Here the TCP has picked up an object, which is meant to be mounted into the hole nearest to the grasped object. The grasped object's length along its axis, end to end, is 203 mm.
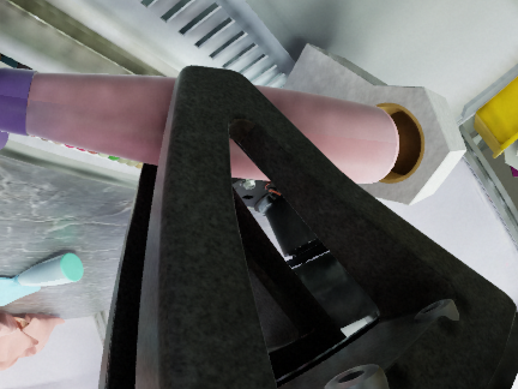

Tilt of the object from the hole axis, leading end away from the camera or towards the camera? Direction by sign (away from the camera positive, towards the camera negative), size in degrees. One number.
-11
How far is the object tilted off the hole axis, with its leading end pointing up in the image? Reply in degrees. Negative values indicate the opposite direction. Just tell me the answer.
-1
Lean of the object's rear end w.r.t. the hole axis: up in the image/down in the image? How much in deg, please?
up, 1°
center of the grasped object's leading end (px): [370, 142]
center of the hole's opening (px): [387, 142]
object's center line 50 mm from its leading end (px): [251, 138]
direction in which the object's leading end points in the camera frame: [0.83, 0.08, 0.56]
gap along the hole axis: 1.61 cm
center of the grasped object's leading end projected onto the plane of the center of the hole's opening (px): [387, 142]
